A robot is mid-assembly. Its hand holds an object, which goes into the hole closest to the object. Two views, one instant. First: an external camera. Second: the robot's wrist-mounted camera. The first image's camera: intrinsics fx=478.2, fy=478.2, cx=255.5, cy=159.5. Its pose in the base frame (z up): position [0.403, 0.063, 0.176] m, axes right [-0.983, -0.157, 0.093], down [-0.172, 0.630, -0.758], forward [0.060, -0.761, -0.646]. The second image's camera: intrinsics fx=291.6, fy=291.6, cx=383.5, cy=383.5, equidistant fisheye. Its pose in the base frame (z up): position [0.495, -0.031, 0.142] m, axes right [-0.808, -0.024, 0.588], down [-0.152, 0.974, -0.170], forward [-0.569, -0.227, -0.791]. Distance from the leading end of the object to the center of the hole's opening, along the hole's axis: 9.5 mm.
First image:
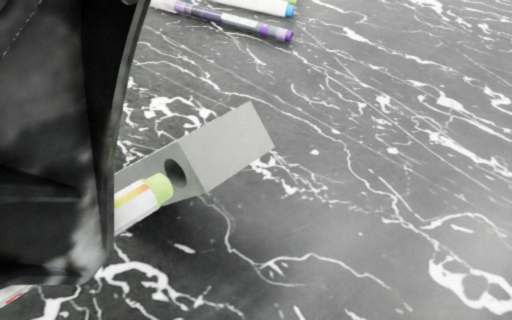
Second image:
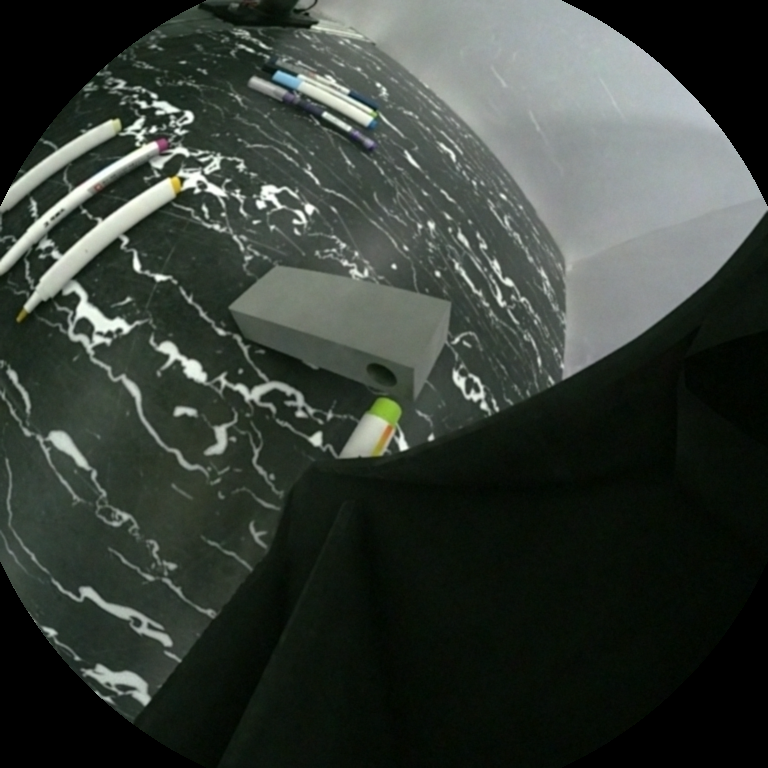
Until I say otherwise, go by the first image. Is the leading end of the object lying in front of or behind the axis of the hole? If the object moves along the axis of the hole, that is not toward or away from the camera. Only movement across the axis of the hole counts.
In front
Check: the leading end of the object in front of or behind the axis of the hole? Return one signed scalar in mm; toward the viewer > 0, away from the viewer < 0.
7.6
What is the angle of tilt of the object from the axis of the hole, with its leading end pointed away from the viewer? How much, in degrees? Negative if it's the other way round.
0
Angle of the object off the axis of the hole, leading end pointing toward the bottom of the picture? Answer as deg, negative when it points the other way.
0
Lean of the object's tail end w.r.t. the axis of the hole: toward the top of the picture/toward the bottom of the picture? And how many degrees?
0°
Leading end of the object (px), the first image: [164, 184]
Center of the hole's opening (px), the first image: [175, 173]
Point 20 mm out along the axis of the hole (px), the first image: [127, 202]
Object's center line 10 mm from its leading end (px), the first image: [139, 199]
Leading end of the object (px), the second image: [389, 406]
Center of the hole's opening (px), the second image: [381, 375]
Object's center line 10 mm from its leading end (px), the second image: [374, 431]
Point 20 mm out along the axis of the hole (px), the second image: [351, 422]
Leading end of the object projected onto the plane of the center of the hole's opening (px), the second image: [401, 384]
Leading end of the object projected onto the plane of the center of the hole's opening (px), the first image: [186, 171]
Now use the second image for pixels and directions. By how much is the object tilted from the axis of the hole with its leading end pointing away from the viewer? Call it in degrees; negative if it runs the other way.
0
